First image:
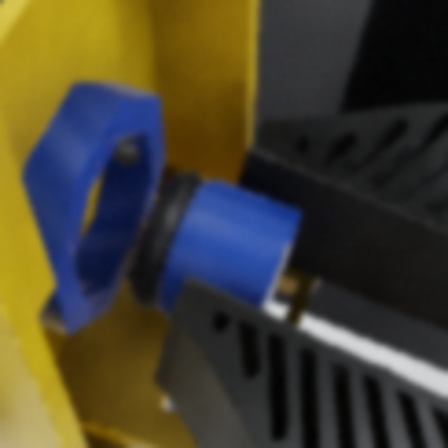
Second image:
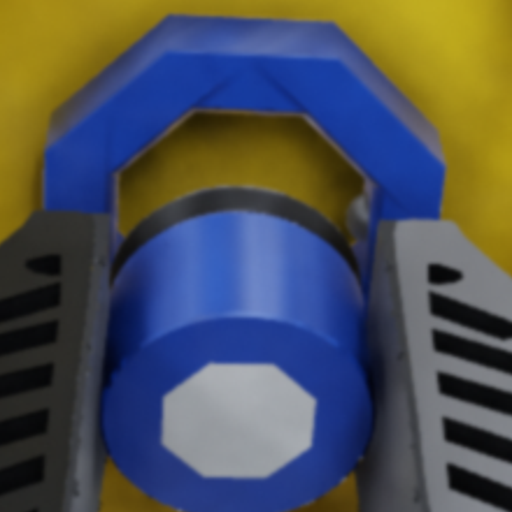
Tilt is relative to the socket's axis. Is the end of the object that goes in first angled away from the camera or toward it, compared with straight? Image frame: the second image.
toward
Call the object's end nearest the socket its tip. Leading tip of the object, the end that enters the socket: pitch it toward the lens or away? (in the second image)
Away
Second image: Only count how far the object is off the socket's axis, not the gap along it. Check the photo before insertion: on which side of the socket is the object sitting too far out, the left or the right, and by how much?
The left, 0.7 mm
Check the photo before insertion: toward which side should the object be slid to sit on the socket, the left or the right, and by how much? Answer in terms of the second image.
The right, 0.7 mm
